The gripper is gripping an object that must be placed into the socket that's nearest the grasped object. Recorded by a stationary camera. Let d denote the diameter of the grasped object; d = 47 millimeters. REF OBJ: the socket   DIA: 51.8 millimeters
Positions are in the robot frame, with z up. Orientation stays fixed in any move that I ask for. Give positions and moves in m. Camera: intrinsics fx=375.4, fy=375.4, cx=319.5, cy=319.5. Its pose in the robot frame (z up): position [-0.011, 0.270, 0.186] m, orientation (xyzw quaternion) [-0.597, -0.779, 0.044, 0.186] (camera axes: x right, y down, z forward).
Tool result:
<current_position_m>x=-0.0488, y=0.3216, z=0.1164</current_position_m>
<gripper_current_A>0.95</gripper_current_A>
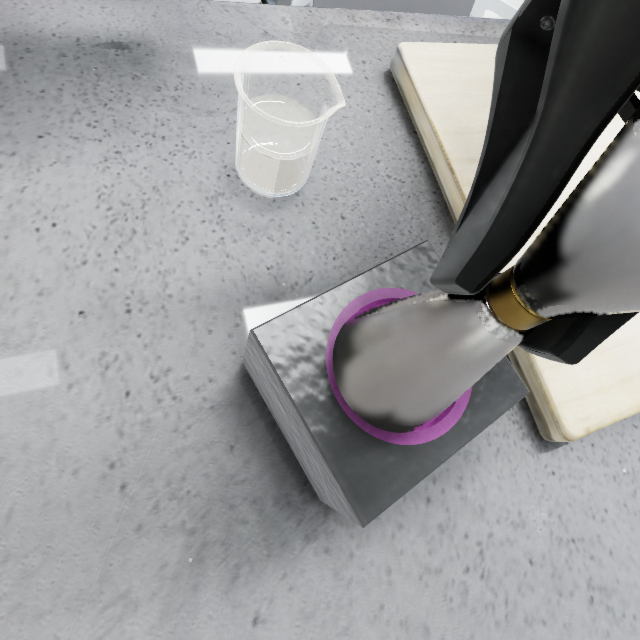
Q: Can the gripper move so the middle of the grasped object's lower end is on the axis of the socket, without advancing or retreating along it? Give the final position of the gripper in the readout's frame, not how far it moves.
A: x=-0.0531, y=0.3274, z=0.1164
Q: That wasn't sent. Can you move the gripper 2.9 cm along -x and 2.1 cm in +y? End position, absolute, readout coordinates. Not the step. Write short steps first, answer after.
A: Now at x=-0.0488, y=0.3216, z=0.1164
Move by x=-0.0290, y=0.0210, z=0.0000
x: -0.0488 - 0.0290 = -0.0778
y: 0.3216 + 0.0210 = 0.3426
z: 0.1164 + 0.0000 = 0.1164
Final answer: x=-0.0778, y=0.3426, z=0.1164
